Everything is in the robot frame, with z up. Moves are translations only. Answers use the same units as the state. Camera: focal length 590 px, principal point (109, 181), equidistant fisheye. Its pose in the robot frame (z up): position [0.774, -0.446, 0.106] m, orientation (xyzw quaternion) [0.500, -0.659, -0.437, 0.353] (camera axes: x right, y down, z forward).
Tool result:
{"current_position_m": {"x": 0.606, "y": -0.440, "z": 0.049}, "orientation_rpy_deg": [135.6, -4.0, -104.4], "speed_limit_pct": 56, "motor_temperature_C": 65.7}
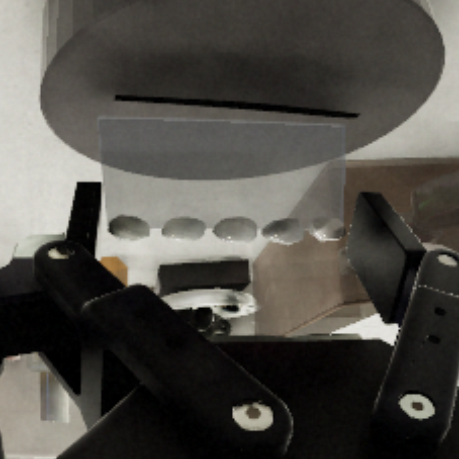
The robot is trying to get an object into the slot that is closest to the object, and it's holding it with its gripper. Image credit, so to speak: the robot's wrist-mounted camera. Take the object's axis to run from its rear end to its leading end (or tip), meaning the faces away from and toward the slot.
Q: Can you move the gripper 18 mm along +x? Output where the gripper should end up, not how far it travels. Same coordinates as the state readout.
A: {"x": 0.624, "y": -0.440, "z": 0.049}

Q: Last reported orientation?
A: [135.6, -4.0, -104.4]

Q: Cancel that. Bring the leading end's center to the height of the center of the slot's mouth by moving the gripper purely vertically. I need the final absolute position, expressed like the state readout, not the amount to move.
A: {"x": 0.606, "y": -0.440, "z": 0.045}
